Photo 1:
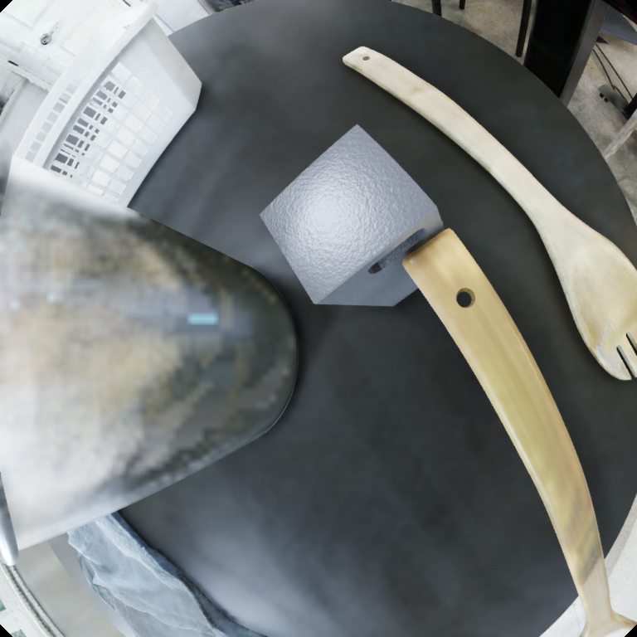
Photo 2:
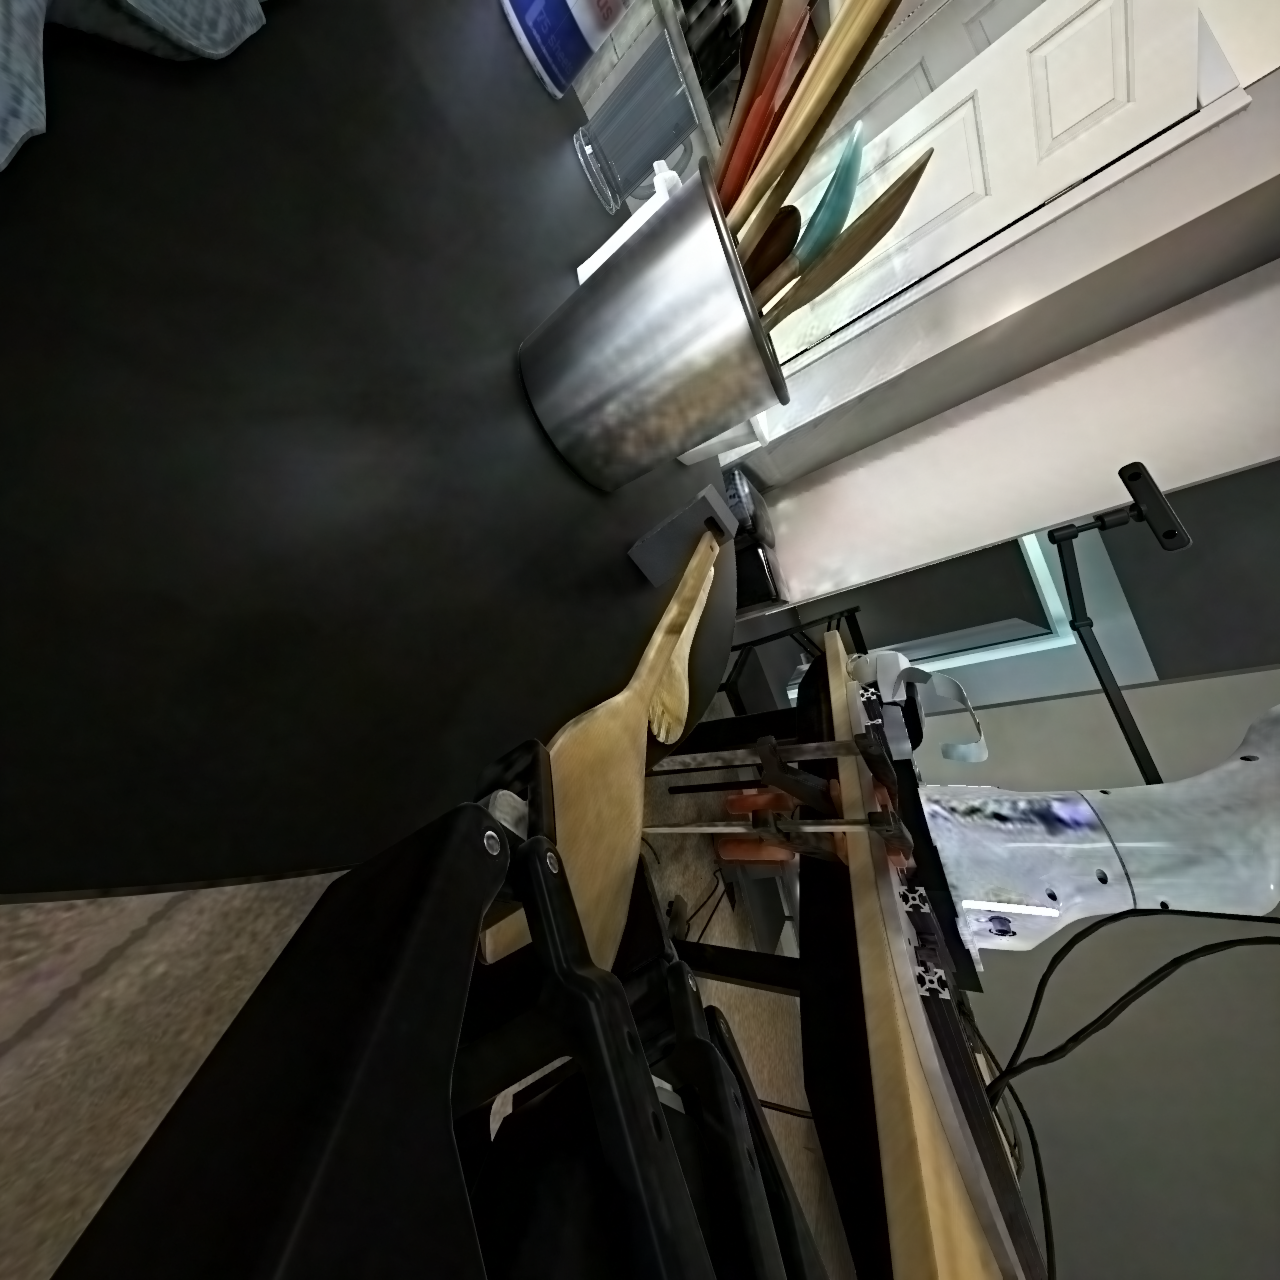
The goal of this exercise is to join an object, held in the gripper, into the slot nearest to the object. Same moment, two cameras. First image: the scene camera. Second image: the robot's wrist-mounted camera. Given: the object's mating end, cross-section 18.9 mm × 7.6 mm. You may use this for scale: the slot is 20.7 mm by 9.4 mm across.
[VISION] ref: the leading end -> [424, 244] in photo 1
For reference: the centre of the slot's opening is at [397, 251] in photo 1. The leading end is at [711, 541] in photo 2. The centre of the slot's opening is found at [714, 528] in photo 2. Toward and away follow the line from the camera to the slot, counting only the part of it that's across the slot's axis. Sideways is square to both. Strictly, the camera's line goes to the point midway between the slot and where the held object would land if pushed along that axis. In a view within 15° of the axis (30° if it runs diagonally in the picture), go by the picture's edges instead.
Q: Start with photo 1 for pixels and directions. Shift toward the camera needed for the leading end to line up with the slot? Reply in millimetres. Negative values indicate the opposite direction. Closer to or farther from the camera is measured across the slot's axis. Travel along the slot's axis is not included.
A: +7.2

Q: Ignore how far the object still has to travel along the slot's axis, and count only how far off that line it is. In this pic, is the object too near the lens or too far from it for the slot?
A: Too far

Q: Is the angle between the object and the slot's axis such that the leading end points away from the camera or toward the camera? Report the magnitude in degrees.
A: 0°

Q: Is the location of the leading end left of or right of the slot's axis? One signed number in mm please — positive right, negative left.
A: +7.8

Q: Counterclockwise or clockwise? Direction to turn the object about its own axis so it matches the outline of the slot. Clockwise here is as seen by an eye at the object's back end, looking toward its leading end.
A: Counterclockwise

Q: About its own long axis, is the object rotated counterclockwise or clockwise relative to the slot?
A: Clockwise

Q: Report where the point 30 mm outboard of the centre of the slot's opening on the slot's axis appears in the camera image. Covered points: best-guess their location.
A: [459, 341]

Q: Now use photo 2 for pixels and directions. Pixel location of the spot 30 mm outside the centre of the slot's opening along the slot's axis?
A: [708, 541]

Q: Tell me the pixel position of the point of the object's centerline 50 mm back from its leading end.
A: [700, 566]

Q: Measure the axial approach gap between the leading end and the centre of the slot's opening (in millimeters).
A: 1.1 mm

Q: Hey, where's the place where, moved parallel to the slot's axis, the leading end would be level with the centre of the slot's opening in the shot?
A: [712, 540]

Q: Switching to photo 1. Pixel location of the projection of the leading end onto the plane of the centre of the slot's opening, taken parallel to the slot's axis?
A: [422, 241]

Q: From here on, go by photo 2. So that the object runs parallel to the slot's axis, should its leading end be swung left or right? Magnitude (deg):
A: 0°

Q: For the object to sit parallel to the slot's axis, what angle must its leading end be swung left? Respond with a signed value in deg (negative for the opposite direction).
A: 0

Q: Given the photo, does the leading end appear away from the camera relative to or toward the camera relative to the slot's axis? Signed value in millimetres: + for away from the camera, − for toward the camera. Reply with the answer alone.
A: +10.4

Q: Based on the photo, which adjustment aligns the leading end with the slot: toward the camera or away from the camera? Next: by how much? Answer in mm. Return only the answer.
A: Toward, 10.4 mm
